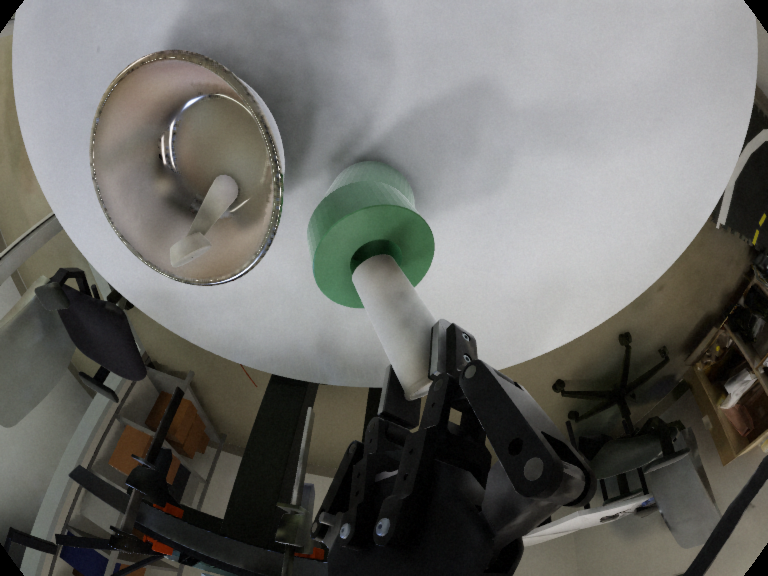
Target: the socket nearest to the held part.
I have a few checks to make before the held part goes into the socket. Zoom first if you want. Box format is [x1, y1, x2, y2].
[310, 210, 490, 390]
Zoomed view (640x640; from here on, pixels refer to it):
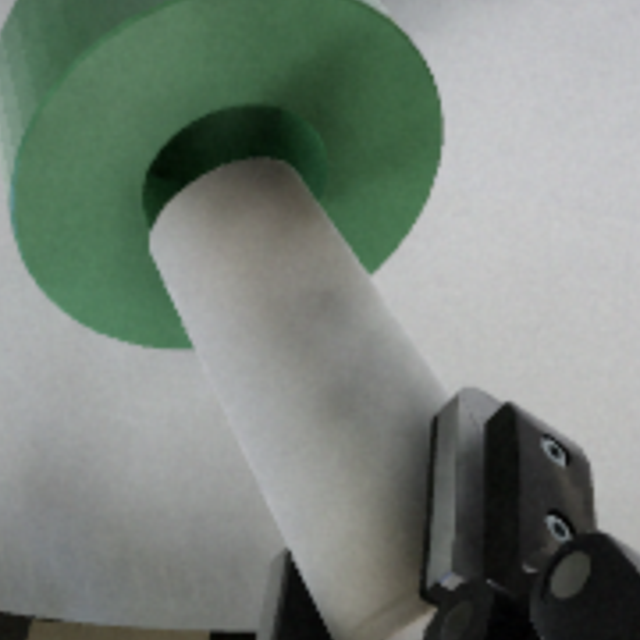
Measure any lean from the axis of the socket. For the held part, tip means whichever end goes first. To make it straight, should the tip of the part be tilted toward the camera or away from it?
The tip should be tilted 17° away from the camera.
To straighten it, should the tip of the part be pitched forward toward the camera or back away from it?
The tip should be pitched back away from the camera.
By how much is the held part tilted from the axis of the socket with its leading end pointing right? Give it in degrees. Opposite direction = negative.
-5
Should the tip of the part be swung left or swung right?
It should be swung right.
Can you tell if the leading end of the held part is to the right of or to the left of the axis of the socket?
Left
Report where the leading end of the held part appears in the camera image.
(224, 214)
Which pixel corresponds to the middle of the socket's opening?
(236, 186)
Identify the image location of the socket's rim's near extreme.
(204, 115)
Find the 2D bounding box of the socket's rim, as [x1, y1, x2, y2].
[141, 104, 327, 261]
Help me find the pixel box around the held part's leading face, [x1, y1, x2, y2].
[147, 155, 299, 268]
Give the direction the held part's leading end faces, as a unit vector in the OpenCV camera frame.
[-0.44, -0.77, 0.47]
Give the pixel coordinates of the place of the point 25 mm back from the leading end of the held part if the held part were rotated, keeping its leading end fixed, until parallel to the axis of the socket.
(268, 311)
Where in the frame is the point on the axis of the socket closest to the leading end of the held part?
(246, 207)
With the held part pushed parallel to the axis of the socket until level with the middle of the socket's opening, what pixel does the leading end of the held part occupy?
(215, 193)
